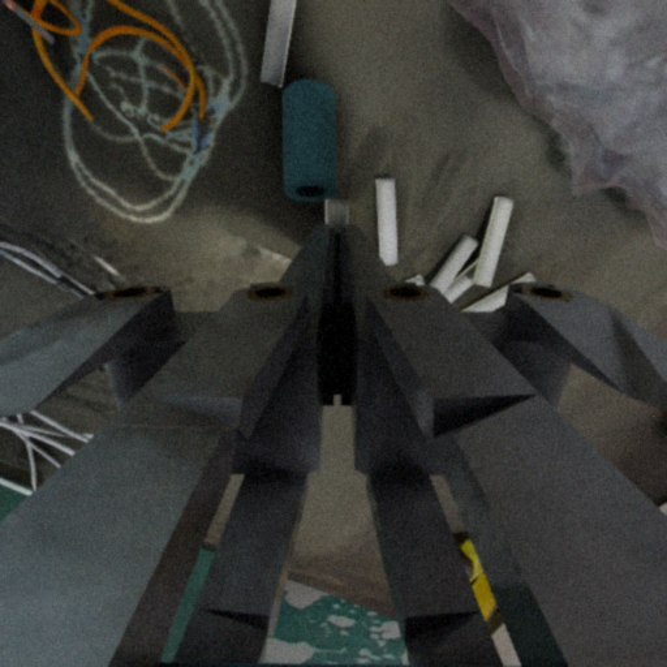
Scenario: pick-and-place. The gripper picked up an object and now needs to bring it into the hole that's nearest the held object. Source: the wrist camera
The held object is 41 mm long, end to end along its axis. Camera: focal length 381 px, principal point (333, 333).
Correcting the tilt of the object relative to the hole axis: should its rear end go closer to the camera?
Yes

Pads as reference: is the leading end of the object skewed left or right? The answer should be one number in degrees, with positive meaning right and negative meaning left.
0
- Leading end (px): (336, 198)
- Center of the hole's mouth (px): (310, 191)
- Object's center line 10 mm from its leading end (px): (336, 229)
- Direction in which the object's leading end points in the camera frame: [-0.01, -0.96, -0.28]
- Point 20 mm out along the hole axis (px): (311, 248)
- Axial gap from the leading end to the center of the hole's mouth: 4 mm
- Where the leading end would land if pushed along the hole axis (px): (336, 188)
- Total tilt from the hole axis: 20 deg
